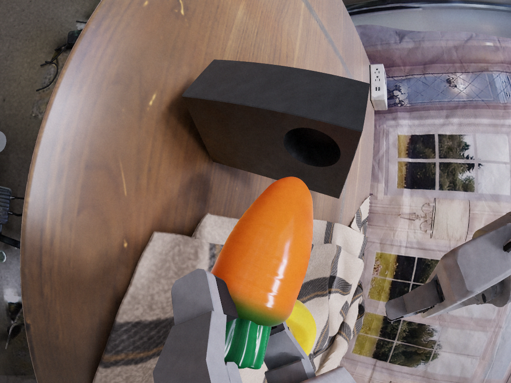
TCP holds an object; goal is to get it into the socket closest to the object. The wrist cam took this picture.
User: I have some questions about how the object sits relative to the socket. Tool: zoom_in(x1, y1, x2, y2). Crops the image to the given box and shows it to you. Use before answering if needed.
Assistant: zoom_in(140, 80, 420, 360)
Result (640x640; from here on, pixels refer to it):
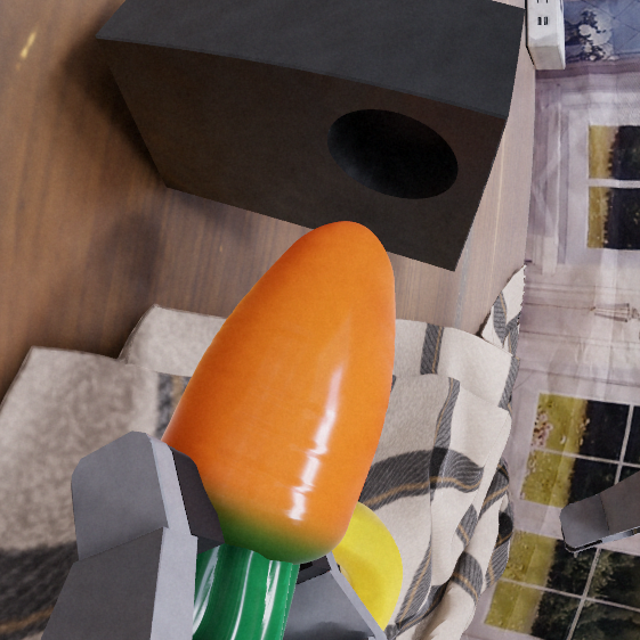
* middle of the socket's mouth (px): x=391, y=157
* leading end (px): x=357, y=227
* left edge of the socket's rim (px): x=327, y=134
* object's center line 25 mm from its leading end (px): x=319, y=325
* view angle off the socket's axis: 53 degrees
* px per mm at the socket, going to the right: 4.4
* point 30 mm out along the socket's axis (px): x=350, y=269
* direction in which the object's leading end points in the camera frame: [0.38, -0.83, 0.40]
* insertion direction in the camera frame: [0.39, -0.84, 0.39]
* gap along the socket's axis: 16 mm
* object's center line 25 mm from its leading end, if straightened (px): x=319, y=325
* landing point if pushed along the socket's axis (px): x=377, y=173

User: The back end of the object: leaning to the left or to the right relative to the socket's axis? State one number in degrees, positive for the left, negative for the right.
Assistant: 0

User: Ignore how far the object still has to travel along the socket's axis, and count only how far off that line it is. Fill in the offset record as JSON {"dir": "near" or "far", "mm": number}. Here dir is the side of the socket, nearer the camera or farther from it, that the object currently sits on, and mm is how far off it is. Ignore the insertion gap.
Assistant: {"dir": "far", "mm": 8}
